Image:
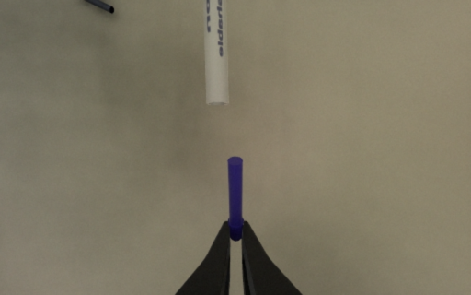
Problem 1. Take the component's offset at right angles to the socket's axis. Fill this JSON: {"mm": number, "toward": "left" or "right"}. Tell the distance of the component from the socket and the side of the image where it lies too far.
{"mm": 6, "toward": "right"}
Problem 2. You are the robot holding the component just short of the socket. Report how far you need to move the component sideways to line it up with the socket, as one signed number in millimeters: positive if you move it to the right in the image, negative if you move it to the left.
-6 mm
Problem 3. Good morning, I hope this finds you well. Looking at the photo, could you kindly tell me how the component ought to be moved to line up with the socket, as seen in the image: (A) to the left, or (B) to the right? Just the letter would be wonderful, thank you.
A
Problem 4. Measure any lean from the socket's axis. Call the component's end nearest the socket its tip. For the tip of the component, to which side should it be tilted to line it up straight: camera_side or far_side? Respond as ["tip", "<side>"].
["tip", "far_side"]
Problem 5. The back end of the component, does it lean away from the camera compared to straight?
Yes
